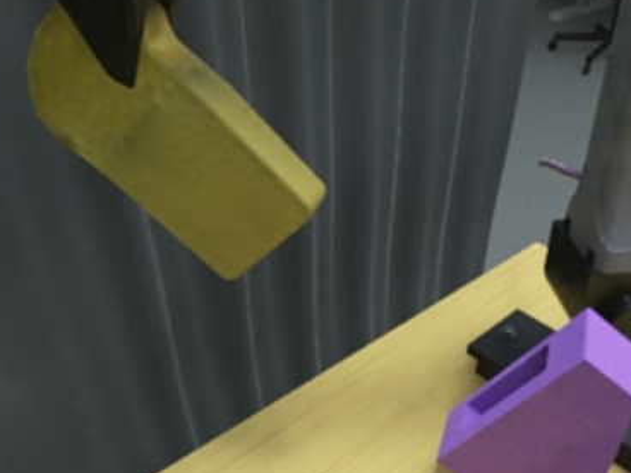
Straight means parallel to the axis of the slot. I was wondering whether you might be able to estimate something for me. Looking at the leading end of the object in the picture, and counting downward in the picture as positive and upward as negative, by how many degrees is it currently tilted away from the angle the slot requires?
+8°
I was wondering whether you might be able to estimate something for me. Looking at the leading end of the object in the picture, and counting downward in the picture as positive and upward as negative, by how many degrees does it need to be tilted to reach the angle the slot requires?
-8°
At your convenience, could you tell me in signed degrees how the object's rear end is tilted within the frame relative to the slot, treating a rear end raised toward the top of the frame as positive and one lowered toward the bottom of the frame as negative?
+8°
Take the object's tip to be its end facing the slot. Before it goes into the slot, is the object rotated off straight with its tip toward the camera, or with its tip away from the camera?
It's rotated with its tip away from the camera.
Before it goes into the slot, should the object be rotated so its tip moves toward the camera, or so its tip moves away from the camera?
It should be rotated so its tip moves toward the camera.
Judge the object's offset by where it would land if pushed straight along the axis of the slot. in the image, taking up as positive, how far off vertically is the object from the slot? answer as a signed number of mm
-6.7 mm
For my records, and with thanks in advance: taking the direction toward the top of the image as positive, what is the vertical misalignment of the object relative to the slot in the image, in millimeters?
-6.7 mm
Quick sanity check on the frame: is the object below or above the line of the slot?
Below
